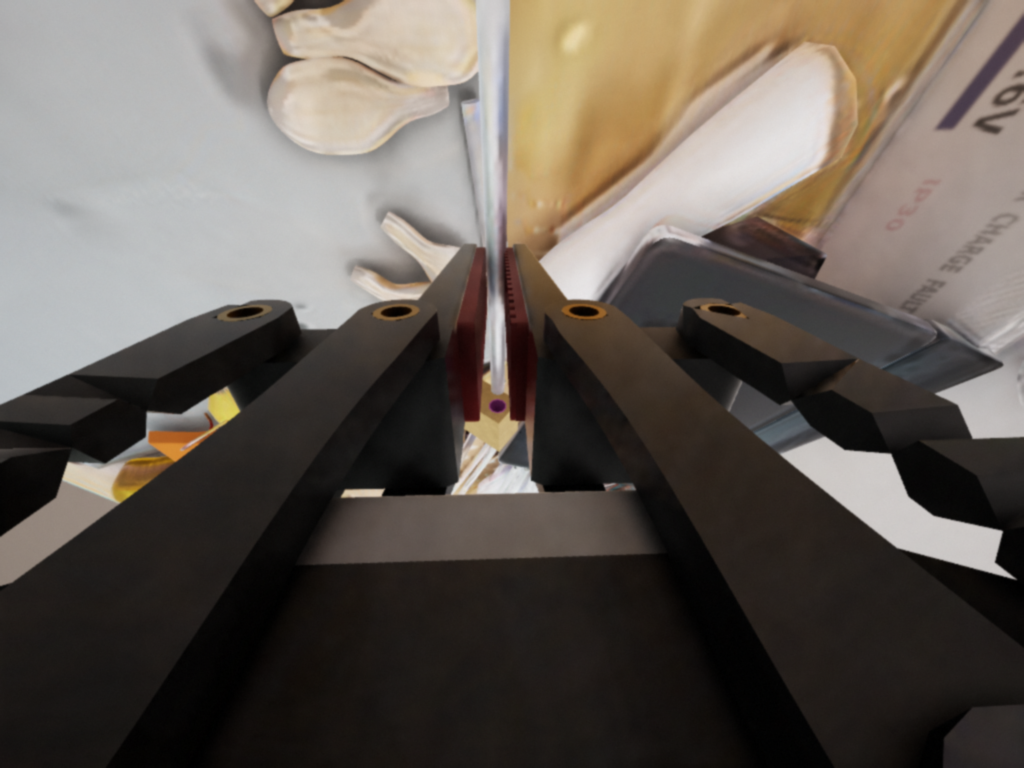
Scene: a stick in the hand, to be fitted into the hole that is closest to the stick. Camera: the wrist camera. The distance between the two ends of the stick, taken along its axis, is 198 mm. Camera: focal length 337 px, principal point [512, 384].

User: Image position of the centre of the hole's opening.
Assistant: [497, 405]
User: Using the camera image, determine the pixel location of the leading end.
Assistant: [497, 389]
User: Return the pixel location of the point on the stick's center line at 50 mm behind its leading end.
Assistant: [496, 316]
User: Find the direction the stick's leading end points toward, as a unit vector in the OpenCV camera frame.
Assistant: [-0.03, 0.60, 0.80]
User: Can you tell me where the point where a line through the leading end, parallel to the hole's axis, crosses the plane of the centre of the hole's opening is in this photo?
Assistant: [498, 402]
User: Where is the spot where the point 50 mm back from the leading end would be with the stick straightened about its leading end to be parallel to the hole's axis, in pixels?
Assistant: [496, 310]
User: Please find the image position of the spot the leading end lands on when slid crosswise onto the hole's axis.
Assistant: [497, 393]
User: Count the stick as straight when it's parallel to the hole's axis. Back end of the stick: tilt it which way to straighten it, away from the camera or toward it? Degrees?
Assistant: Away from the camera, 4°
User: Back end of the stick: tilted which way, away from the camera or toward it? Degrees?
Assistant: Toward the camera, 4°
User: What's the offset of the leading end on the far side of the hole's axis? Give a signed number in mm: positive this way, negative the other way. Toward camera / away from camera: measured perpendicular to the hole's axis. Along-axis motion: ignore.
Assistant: 2.3
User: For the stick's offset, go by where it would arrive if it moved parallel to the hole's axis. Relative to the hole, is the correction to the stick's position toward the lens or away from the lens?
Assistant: Toward the lens
